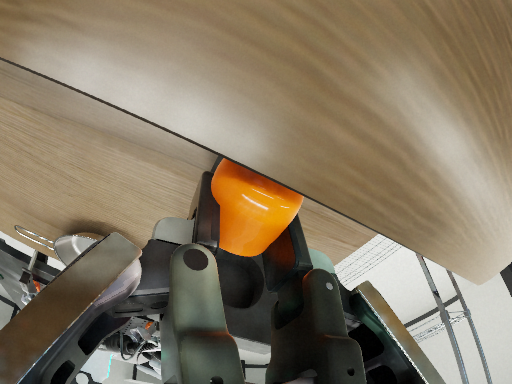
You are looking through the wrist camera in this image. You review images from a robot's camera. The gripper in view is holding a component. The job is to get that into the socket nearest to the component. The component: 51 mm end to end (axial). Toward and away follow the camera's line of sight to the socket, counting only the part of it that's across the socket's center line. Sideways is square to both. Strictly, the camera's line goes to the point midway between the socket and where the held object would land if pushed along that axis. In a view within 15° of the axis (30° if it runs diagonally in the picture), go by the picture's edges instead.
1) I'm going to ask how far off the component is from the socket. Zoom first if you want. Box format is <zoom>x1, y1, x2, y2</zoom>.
<zoom>130, 140, 320, 330</zoom>
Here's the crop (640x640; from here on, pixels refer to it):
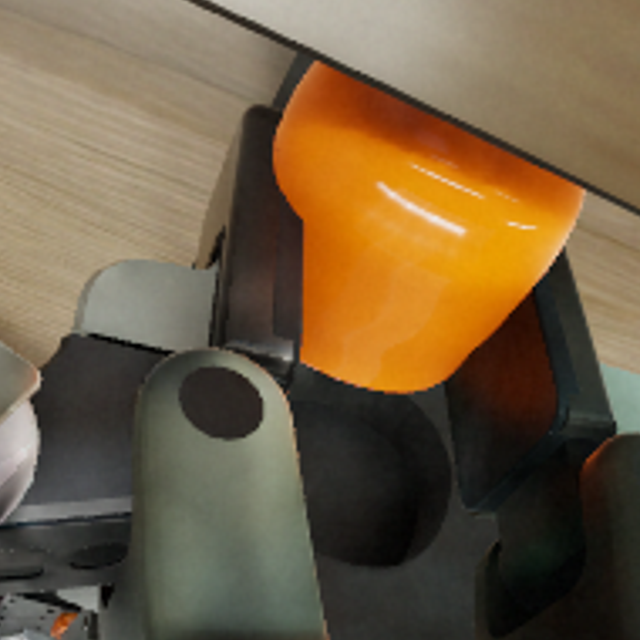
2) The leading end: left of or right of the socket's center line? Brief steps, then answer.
Leading end at [353, 287], socket at [347, 461]
Gap along the axis ≈ 35.0 mm
Pushed straight in, it lands at [269, 419]
Its miss has a component of 87.9 px left
Scale that way ≈ 6.41 px/mm
Offset = 87.9 / 6.41 = 13.7 mm
Final answer: left
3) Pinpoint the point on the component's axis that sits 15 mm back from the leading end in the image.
[401, 209]
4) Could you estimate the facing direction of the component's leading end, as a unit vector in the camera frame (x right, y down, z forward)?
[-0.42, 0.68, 0.60]
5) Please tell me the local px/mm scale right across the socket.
6.4
